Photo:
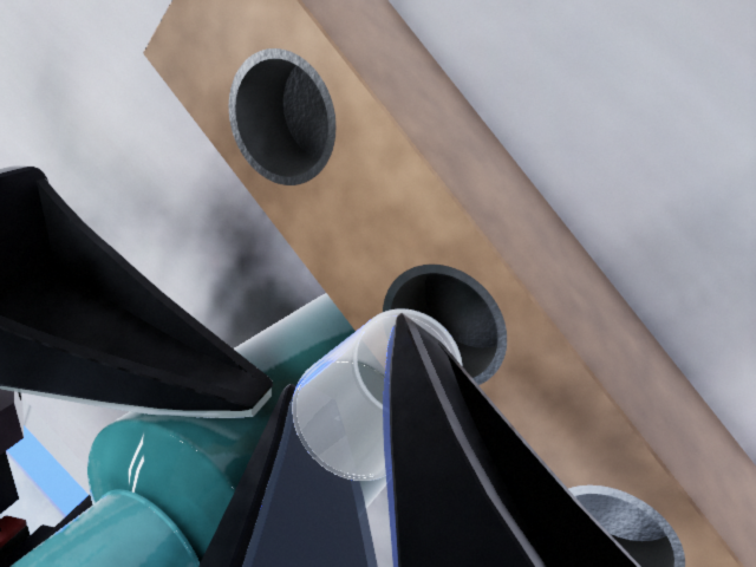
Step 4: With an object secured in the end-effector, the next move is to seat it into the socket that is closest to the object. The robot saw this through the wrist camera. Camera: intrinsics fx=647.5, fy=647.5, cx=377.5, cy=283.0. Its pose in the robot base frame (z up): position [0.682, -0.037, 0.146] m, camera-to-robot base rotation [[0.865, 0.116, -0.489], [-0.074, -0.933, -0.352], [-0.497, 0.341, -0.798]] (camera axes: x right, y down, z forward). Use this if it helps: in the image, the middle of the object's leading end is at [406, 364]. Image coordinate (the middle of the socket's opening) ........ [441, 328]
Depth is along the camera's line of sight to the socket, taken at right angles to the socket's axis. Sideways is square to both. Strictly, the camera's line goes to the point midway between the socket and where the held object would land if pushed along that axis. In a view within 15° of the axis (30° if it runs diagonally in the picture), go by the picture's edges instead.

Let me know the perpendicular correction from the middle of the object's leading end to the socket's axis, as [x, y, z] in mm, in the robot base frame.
[3.3, 4.0, 0.0]
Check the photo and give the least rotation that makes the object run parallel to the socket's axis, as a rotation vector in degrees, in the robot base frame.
[8, -8, 0]
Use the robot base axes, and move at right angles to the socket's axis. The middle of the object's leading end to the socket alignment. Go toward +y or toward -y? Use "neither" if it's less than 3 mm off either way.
+y
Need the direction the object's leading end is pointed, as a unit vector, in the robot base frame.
[-0.14, -0.14, -0.98]
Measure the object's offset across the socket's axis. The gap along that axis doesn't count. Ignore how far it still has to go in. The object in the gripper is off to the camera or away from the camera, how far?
Away from the camera, 5.1 mm.
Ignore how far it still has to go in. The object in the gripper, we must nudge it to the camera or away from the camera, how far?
To the camera, 5.1 mm.
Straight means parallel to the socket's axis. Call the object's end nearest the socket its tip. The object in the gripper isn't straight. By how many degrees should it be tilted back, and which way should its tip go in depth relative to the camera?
12°, tip toward the camera
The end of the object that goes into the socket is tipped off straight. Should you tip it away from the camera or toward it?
toward
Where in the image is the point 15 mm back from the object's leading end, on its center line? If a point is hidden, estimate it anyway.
[375, 395]
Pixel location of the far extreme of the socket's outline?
[408, 360]
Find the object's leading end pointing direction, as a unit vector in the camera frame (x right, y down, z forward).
[0.37, -0.22, 0.90]
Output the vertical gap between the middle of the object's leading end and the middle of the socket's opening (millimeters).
8.3
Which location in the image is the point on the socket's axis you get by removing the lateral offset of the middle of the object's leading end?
[421, 347]
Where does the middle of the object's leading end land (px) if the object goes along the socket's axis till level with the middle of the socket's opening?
[426, 345]
